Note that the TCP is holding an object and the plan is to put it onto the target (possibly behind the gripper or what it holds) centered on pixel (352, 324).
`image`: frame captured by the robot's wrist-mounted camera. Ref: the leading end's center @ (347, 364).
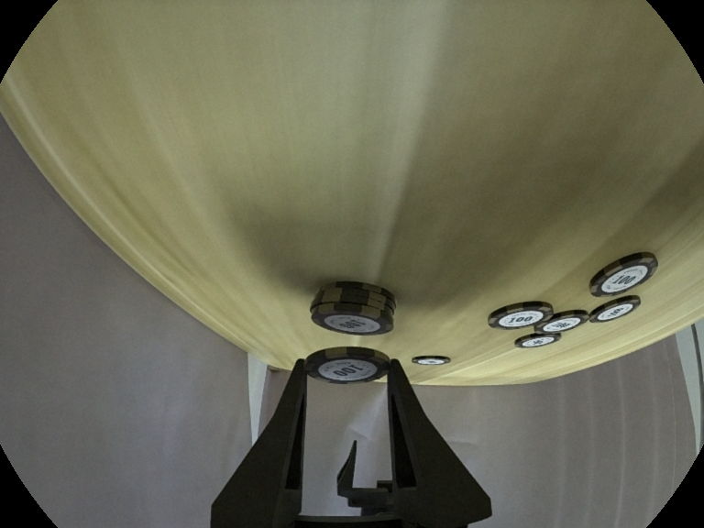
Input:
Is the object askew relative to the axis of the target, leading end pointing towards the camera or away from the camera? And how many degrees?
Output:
15° away
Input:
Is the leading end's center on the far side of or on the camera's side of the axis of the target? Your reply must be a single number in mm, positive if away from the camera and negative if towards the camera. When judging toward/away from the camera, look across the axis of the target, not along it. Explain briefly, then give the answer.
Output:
Leading end at (347, 364), target at (352, 324)
Gap along the axis ≈ 19.4 mm
Pushed straight on, it lands at (352, 325)
Its miss has a component of 1.0 px away from the camera
Scale that way ≈ 0.58 px/mm
Offset = 1.0 / 0.58 = 1.7 mm
Answer: 1.7
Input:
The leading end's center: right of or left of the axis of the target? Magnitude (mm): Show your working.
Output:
Leading end at (347, 364), target at (352, 324)
Gap along the axis ≈ 19.4 mm
Pushed straight on, it lands at (352, 325)
Its miss has a component of 0.4 px right
Scale that way ≈ 2.06 px/mm
Offset = 0.4 / 2.06 = 0.2 mm
Answer: 0.2 mm right
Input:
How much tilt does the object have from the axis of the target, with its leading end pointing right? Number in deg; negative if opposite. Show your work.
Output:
Leading end at (347, 364)
10 mm back along its center line: (347, 384)
If it were straight, that would be at (344, 385)
The difference has a component of 2.8 px right
At about 2.21 px/mm, that's 2.8 / 2.21 = 1.3 mm
Its tail end leans asin(1.3 / 10) = 7° that way, so its leading end points left
Answer: -7
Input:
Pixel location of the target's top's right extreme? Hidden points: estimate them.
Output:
(393, 329)
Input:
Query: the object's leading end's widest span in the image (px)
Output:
86
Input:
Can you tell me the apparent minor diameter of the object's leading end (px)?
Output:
33
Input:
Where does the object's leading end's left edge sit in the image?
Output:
(304, 363)
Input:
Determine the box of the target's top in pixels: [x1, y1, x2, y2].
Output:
[311, 310, 394, 335]
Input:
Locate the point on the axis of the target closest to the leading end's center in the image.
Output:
(347, 364)
